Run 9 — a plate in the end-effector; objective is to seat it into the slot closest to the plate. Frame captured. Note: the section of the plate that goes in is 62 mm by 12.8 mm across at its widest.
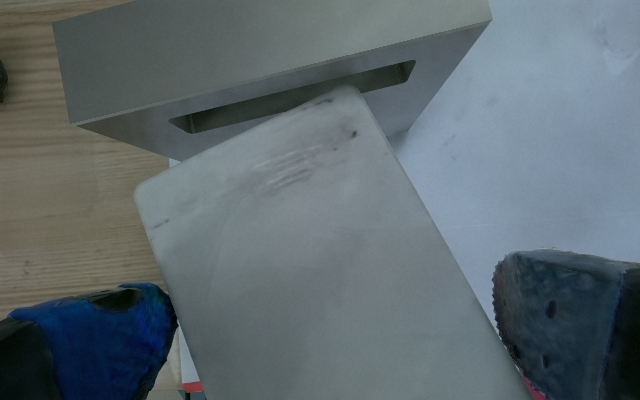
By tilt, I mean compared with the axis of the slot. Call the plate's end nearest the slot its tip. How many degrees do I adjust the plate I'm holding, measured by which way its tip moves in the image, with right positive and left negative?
12.6°
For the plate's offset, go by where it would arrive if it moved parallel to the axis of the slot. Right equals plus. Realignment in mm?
14 mm
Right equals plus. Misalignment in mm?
-14 mm
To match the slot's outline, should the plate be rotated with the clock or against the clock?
against
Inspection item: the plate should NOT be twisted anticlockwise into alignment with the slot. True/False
False
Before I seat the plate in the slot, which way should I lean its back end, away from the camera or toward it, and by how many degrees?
Away from the camera, by 10.8 degrees.
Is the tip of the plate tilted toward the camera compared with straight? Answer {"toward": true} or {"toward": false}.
{"toward": false}
